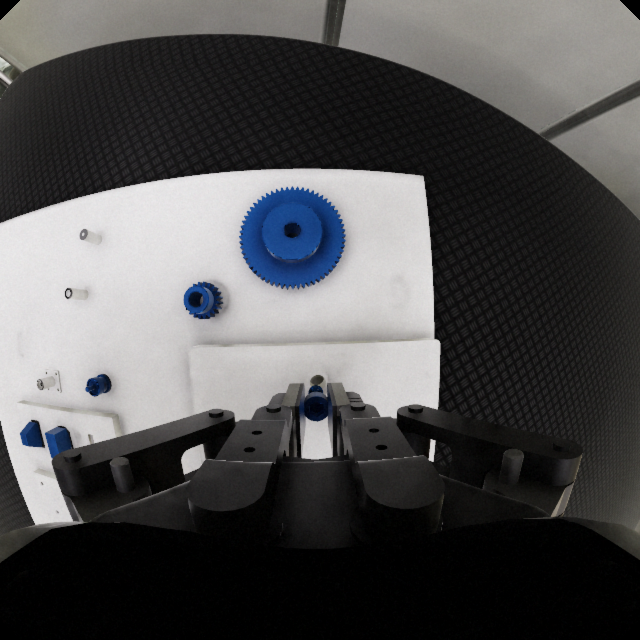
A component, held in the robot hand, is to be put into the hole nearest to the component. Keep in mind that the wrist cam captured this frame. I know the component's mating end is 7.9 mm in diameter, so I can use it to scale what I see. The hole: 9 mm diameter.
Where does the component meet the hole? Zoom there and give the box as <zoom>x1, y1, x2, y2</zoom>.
<zoom>260, 330, 360, 430</zoom>
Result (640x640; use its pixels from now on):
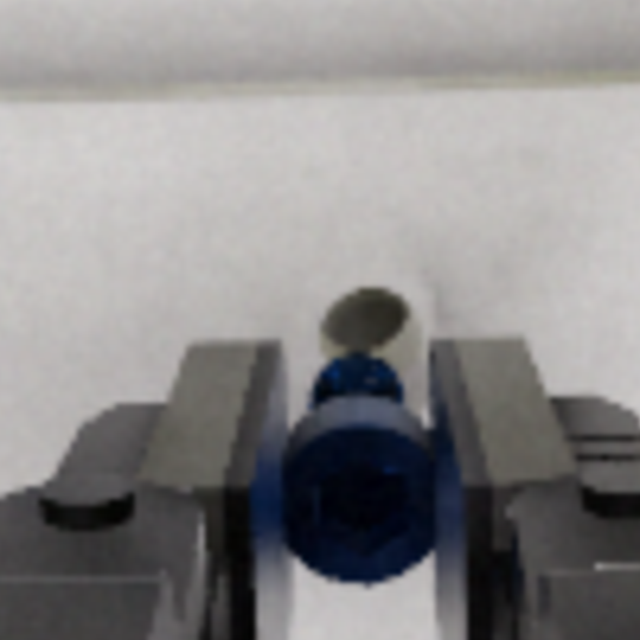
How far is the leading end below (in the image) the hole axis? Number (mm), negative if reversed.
3
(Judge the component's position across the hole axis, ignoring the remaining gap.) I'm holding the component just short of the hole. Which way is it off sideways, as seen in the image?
Left.
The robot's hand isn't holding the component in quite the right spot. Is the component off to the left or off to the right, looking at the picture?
It's off to the left.
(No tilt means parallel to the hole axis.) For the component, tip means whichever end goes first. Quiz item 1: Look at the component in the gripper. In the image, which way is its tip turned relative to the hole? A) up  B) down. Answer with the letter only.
A
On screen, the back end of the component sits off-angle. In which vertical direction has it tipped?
Down
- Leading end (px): [357, 395]
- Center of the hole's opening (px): [371, 337]
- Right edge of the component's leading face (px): [404, 395]
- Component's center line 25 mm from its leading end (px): [360, 494]
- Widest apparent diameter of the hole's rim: 102 px
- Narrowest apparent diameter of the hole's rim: 97 px
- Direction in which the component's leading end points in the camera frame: [-0.02, -0.05, 1.00]
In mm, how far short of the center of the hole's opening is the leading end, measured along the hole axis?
Unclear from nearly end-on: about 0 to 14 mm. A look from the side would settle it.
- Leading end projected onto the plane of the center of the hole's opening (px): [350, 370]
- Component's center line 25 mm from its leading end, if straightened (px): [379, 483]
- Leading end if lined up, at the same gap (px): [378, 361]
